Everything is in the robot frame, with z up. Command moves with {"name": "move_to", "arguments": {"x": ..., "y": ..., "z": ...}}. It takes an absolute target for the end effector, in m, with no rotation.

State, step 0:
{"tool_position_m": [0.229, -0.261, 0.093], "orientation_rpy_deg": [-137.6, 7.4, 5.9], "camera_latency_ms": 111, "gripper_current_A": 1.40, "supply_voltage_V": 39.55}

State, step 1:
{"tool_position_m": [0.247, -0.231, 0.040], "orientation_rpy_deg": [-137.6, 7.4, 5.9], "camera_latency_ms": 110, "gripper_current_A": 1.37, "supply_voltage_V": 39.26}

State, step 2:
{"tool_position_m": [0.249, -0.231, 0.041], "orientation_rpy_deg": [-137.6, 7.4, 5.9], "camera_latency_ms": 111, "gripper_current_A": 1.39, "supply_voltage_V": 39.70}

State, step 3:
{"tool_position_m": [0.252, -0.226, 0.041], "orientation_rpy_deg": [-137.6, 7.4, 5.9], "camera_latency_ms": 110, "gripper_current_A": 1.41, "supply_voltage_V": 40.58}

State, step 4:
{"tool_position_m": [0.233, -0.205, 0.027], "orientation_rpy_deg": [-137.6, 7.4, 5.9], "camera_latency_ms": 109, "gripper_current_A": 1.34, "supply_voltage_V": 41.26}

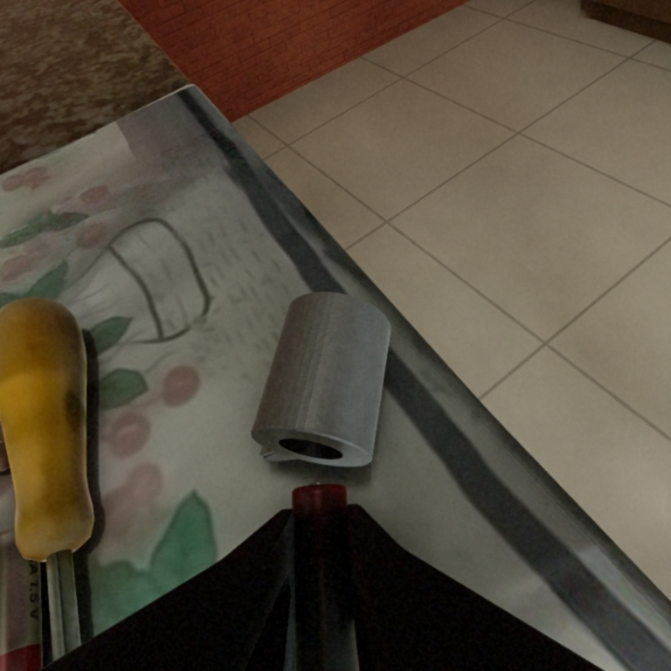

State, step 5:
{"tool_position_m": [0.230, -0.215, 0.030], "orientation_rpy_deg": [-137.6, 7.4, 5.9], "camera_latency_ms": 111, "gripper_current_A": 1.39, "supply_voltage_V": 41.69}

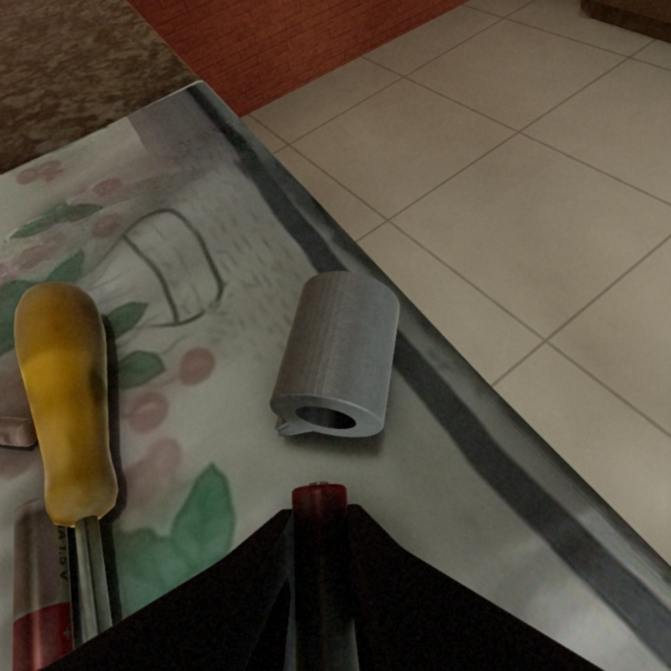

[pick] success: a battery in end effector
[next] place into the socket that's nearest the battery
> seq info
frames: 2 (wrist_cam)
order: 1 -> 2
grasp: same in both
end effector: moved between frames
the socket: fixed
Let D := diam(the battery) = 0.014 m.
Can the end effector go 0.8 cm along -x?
{"name": "move_to", "arguments": {"x": 0.222, "y": -0.215, "z": 0.030}}
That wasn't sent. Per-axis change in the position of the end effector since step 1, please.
[-0.017, 0.016, -0.010]
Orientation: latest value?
[-137.6, 7.4, 5.9]
